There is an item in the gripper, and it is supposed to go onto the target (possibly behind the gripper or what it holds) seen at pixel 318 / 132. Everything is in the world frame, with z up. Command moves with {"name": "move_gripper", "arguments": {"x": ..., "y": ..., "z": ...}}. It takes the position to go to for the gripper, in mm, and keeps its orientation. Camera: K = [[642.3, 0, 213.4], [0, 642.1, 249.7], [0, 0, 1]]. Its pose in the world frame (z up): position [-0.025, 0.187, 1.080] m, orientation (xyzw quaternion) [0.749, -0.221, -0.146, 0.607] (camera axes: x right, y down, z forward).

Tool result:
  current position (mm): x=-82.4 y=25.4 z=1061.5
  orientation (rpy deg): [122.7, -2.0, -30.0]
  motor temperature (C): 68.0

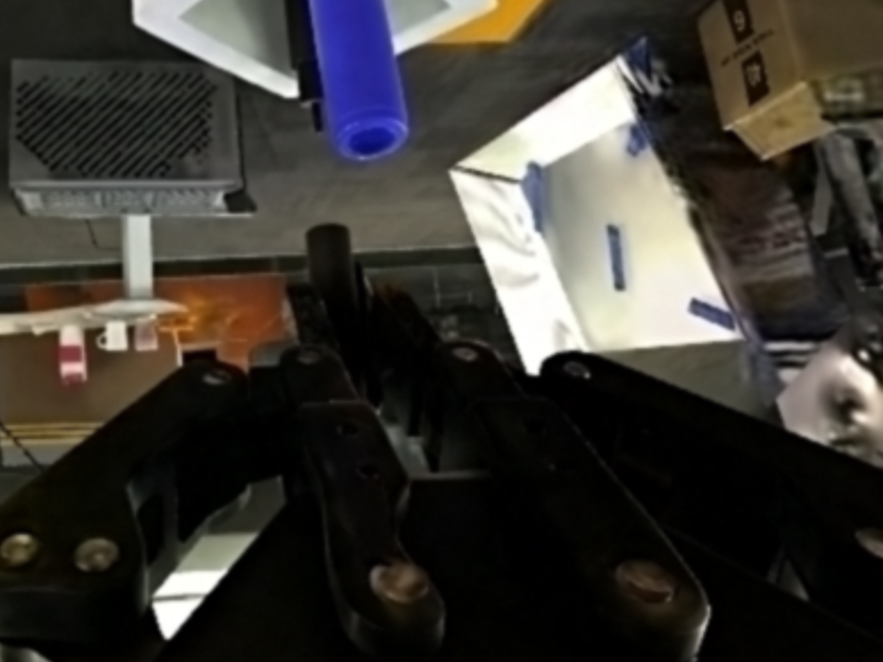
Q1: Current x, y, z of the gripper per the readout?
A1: x=-82.4 y=25.4 z=1061.5
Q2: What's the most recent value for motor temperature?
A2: 68.0 C
